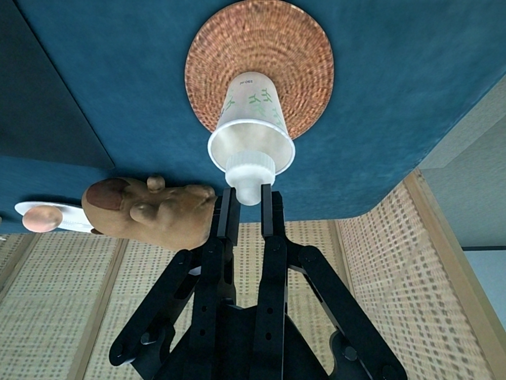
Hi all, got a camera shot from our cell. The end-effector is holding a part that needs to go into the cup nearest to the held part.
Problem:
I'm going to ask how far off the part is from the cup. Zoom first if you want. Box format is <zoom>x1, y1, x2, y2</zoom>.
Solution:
<zoom>180, 60, 320, 200</zoom>
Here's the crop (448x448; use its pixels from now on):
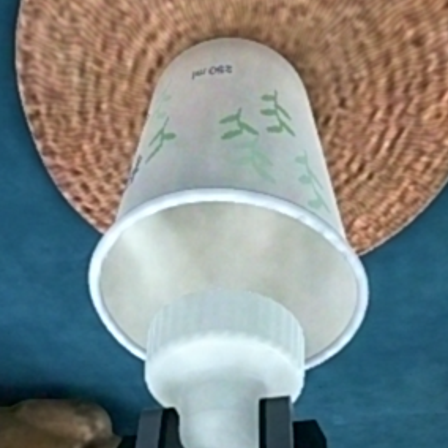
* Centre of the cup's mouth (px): (231, 305)
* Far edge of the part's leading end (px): (225, 386)
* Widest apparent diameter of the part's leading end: 155 px
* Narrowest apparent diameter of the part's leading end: 99 px
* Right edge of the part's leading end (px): (303, 344)
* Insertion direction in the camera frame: [0.01, -0.86, 0.51]
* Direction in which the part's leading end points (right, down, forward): [0.03, -0.85, 0.52]
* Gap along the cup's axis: 14 mm
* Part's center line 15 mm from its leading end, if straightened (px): (225, 392)
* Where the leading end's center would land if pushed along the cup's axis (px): (226, 298)

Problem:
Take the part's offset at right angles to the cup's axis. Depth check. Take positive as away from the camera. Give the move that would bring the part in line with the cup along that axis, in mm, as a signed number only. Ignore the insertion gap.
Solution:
+3

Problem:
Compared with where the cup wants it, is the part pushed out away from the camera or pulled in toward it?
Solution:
Pulled in

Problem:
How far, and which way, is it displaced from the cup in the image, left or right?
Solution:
1 mm left
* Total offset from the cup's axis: 3 mm
